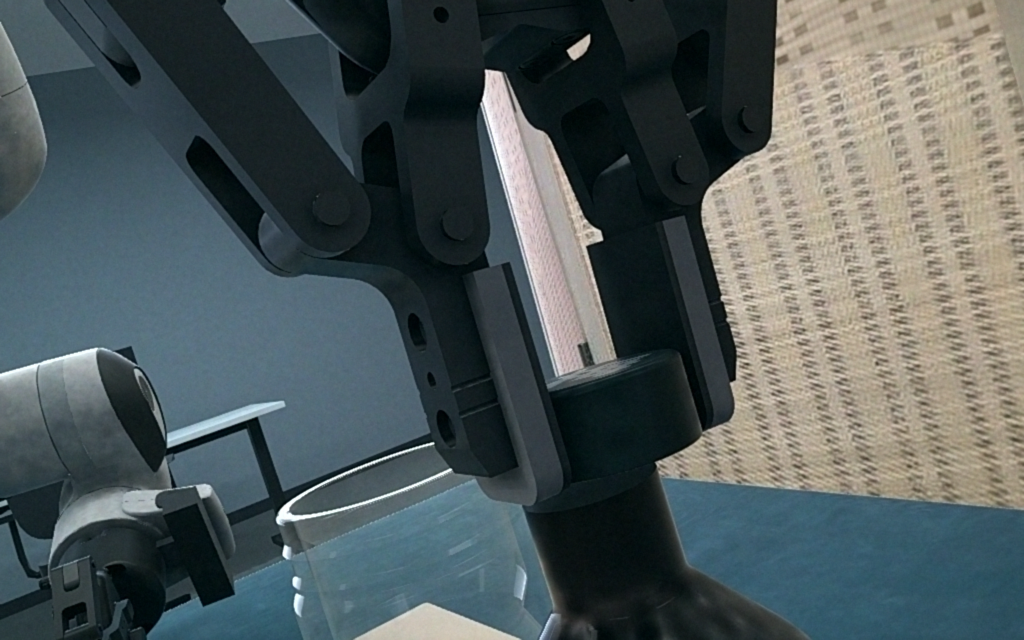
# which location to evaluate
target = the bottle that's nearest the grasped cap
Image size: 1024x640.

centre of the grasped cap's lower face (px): (618, 455)
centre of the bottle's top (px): (588, 484)
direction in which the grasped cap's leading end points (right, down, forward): [0.29, 0.96, 0.01]
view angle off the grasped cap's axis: 79°
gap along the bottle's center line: 3.1 mm
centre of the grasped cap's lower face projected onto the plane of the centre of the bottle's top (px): (623, 472)

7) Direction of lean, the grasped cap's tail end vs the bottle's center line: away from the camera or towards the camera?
away

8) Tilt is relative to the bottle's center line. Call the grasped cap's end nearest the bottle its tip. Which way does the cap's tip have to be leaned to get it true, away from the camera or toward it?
Away

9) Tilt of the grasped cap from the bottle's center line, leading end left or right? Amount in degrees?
left, 1°
